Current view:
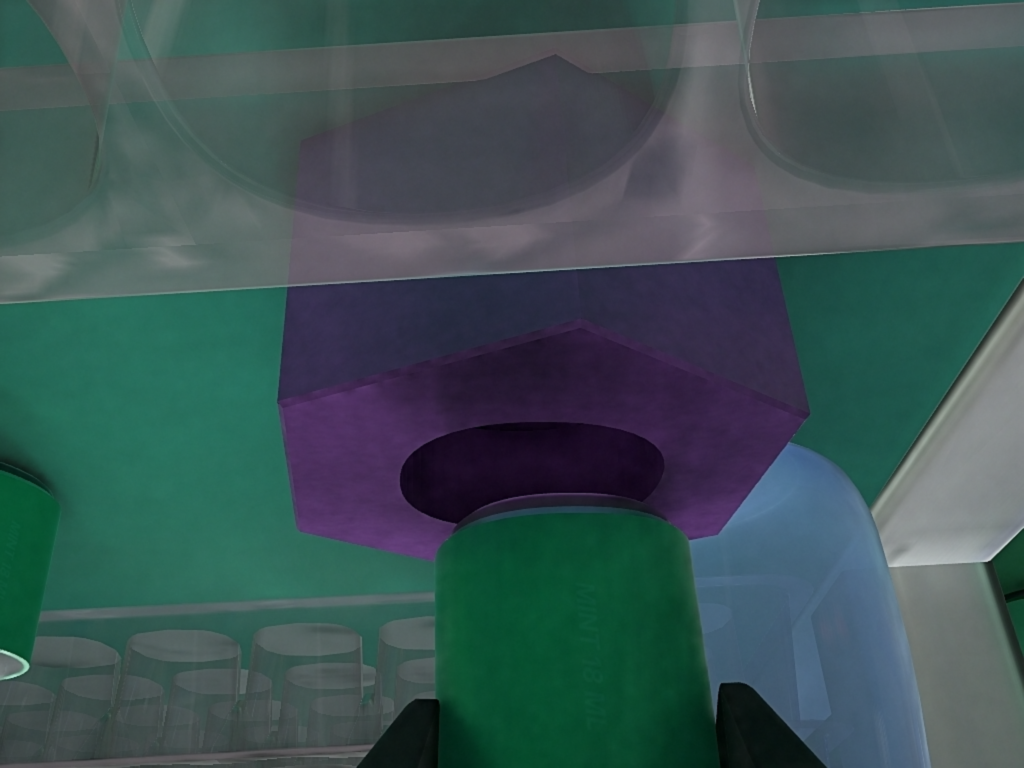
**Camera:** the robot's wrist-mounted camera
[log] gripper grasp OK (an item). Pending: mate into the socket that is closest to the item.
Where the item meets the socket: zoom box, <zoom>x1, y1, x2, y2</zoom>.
<zoom>290, 198, 860, 768</zoom>
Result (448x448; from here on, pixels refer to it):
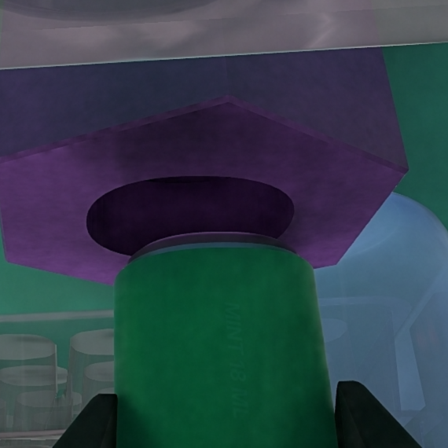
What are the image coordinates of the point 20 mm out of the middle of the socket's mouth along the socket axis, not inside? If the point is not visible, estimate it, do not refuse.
(197, 351)
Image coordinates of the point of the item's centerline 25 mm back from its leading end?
(223, 422)
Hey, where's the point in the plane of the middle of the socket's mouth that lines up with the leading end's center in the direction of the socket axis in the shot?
(209, 236)
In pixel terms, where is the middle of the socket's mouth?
(189, 222)
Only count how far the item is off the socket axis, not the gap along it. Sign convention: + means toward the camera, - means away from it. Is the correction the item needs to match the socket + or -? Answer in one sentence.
The correction is +.
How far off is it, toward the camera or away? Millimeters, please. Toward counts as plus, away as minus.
-5.7 mm
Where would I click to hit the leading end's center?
(211, 257)
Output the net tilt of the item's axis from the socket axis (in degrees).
0°
